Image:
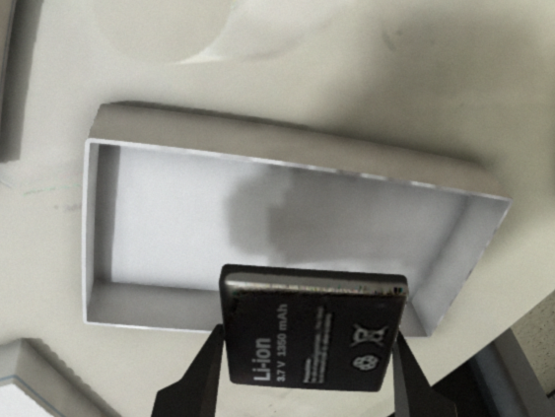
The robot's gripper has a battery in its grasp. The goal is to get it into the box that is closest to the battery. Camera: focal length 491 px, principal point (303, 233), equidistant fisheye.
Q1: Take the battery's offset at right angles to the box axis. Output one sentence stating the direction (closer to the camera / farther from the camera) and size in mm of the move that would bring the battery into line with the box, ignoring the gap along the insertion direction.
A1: Move it 6.0 mm farther from the camera.
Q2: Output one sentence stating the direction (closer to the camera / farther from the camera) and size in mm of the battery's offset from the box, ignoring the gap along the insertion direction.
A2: The battery is 6.0 mm closer to the camera.
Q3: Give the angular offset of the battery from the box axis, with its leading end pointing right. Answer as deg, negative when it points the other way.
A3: +13
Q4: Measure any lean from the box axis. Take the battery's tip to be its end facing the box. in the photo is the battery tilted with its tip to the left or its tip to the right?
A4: right
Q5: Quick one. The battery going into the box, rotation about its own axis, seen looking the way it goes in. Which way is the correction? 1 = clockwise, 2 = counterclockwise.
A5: 1
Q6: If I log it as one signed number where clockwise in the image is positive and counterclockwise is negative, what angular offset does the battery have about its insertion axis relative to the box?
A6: -13°
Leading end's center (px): (310, 326)
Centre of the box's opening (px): (298, 263)
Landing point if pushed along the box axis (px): (290, 253)
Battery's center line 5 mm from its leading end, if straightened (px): (313, 338)
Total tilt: 13 degrees
